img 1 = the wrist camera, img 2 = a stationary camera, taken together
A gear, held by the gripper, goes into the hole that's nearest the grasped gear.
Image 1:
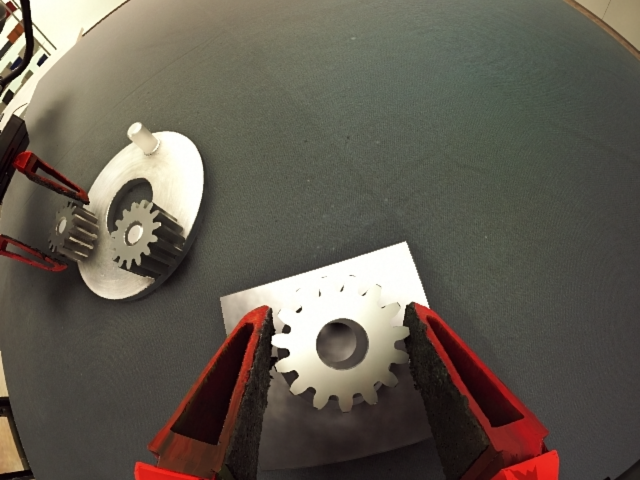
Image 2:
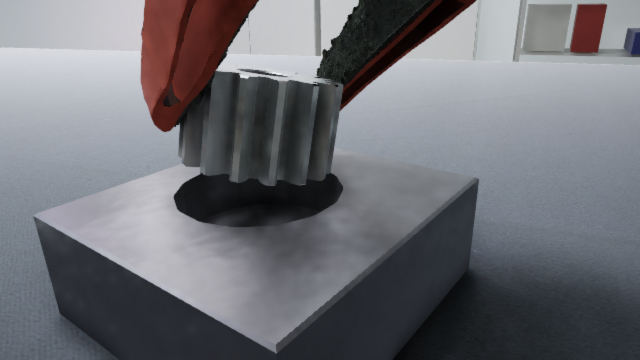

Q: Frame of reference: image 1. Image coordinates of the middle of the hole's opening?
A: (333, 353)

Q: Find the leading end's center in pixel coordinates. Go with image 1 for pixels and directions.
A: (336, 342)

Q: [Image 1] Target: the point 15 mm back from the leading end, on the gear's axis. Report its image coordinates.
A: (339, 343)

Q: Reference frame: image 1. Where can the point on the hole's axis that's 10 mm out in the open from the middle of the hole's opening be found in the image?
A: (329, 354)

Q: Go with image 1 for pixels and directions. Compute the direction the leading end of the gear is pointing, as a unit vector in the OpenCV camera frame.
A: [-0.02, 0.31, 0.95]

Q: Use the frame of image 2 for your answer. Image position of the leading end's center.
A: (256, 163)

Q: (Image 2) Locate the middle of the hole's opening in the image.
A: (259, 188)

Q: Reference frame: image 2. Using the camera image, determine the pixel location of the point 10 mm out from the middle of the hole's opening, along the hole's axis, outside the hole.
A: (257, 154)

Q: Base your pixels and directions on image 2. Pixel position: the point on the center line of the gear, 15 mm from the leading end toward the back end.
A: (261, 110)

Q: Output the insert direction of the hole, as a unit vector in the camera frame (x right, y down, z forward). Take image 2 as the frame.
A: [0.02, 0.93, 0.37]

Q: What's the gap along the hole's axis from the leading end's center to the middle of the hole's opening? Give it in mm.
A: 5.9 mm

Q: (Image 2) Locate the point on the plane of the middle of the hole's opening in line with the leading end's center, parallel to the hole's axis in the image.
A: (257, 182)

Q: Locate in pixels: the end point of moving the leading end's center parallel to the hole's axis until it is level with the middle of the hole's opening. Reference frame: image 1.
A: (338, 341)

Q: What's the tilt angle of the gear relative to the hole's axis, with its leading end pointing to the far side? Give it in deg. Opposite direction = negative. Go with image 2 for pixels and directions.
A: -5

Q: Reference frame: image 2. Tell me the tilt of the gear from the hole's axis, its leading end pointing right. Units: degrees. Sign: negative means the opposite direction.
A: -10

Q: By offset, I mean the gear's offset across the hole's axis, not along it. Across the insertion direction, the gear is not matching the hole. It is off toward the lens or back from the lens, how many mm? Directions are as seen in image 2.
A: Back from the lens, 4.9 mm.

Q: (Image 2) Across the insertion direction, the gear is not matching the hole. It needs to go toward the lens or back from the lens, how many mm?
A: Toward the lens, 4.9 mm.

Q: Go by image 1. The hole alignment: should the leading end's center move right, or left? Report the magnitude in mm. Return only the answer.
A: 2.0 mm left

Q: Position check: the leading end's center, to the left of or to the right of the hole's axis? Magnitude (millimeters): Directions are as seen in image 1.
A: 2.0 mm right

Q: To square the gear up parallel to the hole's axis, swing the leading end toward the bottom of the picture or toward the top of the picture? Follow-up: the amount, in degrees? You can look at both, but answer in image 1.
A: 1° down

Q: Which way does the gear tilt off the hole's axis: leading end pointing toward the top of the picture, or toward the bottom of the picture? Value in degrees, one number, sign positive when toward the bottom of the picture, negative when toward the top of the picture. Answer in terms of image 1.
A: -1
